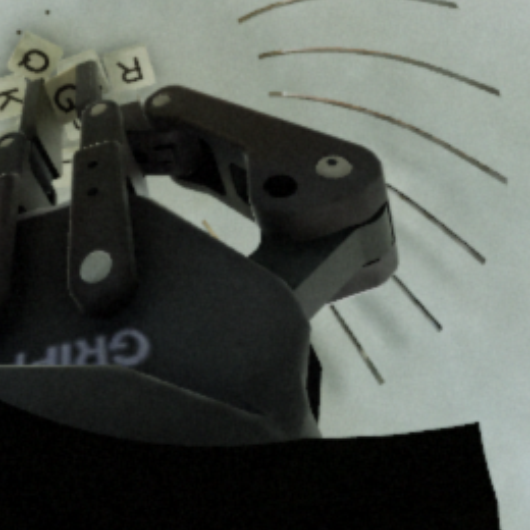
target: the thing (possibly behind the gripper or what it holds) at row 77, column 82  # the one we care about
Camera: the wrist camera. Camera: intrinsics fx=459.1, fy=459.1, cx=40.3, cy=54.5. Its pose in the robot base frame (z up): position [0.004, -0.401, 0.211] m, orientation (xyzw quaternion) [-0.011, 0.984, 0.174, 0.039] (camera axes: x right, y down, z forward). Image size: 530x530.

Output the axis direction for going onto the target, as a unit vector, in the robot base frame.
[0.00, 0.00, -1.00]
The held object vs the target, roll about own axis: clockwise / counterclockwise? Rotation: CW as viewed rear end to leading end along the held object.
Counterclockwise
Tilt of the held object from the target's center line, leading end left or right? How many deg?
Can't tell exactly from this view: probably between 6° left and 23° right. A closer look or another angle would help.
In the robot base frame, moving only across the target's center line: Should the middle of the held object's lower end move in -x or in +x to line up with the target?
-x
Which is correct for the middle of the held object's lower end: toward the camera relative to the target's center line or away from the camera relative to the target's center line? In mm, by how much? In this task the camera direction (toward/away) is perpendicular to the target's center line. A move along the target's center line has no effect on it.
Toward, 1.4 mm
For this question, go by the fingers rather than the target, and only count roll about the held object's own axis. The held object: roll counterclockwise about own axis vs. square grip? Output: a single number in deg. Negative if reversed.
10
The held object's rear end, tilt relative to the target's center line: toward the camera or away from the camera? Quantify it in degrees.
Hard to tell from this view: somewhere between 19° toward and 10° away. A closer look or another angle would help.
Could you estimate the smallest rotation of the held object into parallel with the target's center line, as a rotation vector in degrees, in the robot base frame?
[-7, -3, 0]
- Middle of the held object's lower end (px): (69, 93)
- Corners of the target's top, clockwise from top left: (53, 66), (94, 50), (110, 88), (70, 102)
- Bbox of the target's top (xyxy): [53, 50, 110, 102]
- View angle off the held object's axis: 18°
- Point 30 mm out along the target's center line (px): (82, 108)
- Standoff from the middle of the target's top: 20.0 mm
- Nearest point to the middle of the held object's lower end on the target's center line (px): (82, 96)
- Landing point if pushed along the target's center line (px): (70, 74)
